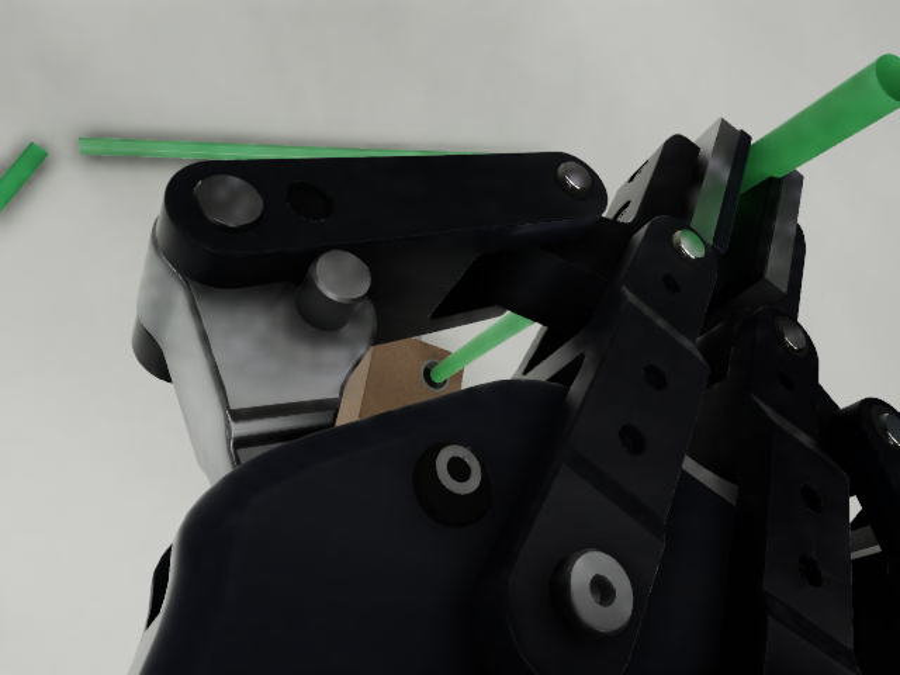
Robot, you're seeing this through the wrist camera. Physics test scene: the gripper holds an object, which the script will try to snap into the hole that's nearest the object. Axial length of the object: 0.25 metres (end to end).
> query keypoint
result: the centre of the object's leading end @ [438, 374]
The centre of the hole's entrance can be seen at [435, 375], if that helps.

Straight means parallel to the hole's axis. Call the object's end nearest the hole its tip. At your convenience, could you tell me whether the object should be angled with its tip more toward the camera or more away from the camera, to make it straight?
Toward
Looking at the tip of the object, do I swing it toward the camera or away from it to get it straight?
Toward
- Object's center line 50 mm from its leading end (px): [470, 353]
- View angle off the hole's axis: 33°
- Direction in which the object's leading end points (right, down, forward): [-0.28, 0.22, 0.93]
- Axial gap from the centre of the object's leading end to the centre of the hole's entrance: 2.5 mm
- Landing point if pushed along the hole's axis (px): [435, 375]
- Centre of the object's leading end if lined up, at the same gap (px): [437, 374]
